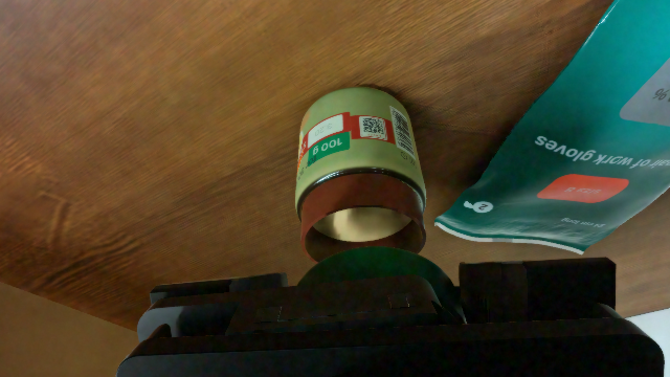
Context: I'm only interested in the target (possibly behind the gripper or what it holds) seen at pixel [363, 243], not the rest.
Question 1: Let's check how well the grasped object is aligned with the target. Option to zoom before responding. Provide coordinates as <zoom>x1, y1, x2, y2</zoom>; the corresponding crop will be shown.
<zoom>190, 87, 480, 377</zoom>
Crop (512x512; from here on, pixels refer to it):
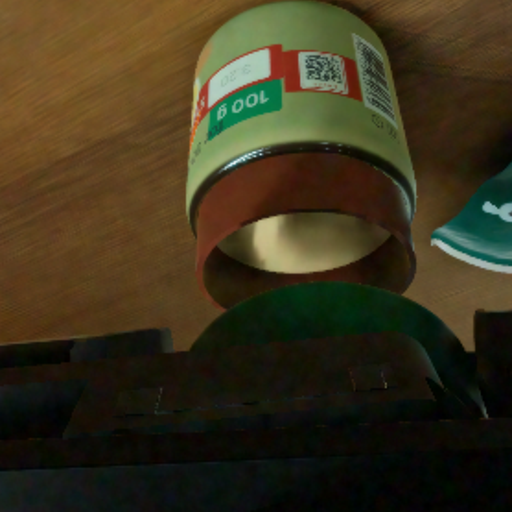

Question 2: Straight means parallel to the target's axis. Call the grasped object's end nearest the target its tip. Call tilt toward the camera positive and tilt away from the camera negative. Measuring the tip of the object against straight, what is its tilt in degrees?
-20°

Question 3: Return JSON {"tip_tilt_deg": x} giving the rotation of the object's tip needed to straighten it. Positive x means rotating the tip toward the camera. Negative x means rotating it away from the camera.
{"tip_tilt_deg": 20}

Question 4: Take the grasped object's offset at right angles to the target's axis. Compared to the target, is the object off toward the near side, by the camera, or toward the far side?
Toward the near side, 10.6 mm.

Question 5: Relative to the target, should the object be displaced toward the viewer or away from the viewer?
Away from the viewer
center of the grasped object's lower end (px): [325, 398]
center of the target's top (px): [305, 275]
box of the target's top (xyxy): [197, 207, 416, 330]
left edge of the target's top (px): [195, 283]
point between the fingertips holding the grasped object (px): [319, 347]
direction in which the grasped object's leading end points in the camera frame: [0.04, -0.50, 0.87]
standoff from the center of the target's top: 39.8 mm
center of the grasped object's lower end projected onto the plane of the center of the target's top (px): [313, 252]
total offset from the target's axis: 10.9 mm
